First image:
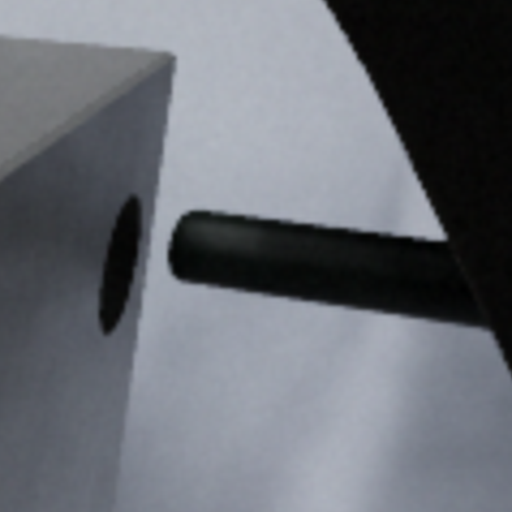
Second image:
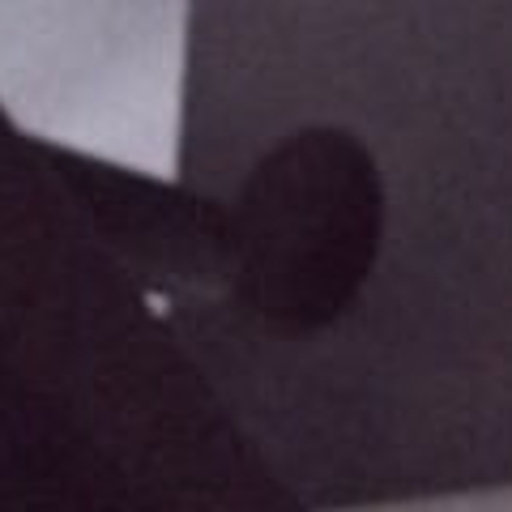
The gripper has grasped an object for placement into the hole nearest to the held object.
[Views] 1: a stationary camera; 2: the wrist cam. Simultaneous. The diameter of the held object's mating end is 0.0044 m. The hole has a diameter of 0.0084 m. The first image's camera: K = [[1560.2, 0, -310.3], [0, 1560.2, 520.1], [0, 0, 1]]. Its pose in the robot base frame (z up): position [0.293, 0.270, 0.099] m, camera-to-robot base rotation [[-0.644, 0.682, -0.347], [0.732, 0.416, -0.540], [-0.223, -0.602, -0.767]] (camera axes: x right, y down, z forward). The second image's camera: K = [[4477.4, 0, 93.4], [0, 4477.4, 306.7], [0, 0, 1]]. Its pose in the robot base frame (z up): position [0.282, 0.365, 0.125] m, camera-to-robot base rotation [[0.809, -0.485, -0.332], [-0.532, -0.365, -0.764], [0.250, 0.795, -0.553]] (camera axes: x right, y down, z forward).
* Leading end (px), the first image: (173, 243)
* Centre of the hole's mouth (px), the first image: (120, 265)
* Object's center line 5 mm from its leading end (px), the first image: (259, 255)
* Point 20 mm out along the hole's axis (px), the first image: (485, 321)
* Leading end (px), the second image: (215, 256)
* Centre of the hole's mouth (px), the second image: (302, 233)
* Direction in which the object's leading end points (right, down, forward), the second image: [0.72, 0.22, 0.66]
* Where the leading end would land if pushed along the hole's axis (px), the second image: (261, 271)
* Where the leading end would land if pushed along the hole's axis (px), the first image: (132, 237)
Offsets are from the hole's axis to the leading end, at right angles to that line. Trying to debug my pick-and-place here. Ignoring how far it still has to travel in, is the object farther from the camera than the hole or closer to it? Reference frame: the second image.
Farther
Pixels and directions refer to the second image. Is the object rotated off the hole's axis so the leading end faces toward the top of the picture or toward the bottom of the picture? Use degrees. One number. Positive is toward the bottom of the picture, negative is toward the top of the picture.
0.0
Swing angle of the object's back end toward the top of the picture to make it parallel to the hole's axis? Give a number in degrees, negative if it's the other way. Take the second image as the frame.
0.0
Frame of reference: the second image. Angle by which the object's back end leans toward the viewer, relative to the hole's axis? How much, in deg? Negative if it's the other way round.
0.6
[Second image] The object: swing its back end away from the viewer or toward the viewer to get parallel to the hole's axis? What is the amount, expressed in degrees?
0.6° away
